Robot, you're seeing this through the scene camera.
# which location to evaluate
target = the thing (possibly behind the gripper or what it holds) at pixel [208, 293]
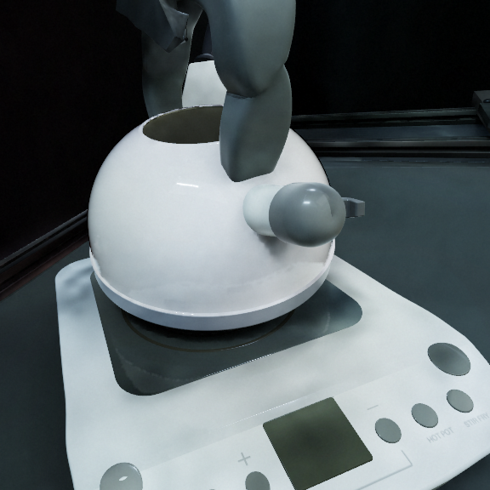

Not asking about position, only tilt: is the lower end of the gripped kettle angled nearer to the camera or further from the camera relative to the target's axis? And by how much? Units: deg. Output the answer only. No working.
7° further

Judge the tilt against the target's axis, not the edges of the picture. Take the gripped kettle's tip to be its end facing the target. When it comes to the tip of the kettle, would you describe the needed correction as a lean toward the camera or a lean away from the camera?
Toward

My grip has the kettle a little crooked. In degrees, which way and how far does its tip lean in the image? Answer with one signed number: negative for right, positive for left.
2°

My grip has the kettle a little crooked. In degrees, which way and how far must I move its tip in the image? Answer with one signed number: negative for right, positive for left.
-2°

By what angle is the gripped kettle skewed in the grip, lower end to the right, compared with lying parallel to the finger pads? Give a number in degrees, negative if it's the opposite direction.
-1

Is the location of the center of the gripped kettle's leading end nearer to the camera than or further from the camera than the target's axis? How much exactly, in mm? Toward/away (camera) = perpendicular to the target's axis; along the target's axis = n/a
22 mm further

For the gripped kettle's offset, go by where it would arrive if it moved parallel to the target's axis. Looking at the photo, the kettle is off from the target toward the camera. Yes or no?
No
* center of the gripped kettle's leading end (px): (207, 244)
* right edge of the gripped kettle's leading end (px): (325, 236)
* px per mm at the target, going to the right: 1.9
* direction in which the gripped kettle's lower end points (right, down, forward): [0.11, 0.82, 0.57]
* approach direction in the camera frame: [0.14, 0.88, 0.45]
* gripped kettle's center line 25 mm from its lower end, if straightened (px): (203, 202)
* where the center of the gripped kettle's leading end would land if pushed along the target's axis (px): (209, 271)
